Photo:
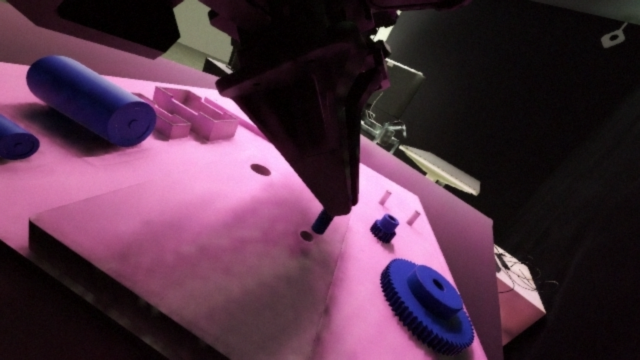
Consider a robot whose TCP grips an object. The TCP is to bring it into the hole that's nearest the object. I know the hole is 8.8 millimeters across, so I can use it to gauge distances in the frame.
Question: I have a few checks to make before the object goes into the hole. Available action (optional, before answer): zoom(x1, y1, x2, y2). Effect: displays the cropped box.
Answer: zoom(260, 180, 360, 280)
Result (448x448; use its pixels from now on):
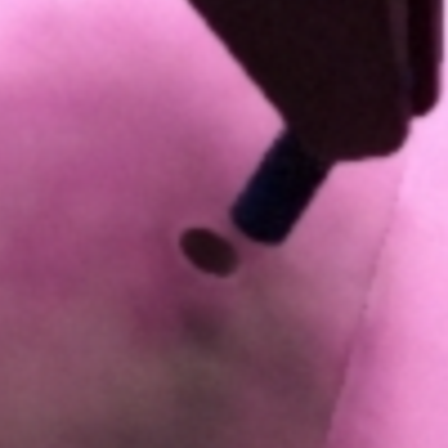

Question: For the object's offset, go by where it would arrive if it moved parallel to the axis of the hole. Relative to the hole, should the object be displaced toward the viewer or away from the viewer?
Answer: Away from the viewer

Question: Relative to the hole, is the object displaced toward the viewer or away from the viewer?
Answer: Toward the viewer

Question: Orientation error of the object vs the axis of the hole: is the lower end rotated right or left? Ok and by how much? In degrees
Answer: left, 1°

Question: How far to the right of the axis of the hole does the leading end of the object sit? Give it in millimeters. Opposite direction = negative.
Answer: 3.4

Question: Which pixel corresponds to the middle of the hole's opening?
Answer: (210, 251)

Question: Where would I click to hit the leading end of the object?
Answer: (257, 224)

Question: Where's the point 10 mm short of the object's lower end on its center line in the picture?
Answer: (295, 165)

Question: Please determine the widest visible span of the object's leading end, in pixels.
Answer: 64 px

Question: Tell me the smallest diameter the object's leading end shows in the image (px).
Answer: 32 px

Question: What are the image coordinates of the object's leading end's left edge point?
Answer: (230, 207)

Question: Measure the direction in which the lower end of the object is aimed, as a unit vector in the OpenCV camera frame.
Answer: [-0.48, 0.81, 0.33]

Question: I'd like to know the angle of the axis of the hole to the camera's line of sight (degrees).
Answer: 56°

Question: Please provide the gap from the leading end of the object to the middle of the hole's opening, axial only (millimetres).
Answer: 9.3 mm

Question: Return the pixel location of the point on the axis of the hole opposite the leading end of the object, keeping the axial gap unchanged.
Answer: (241, 200)

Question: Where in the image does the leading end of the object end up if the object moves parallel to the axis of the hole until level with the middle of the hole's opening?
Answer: (225, 277)

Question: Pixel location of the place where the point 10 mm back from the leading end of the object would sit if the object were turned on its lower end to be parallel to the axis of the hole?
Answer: (293, 165)

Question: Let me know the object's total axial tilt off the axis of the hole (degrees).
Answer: 2°
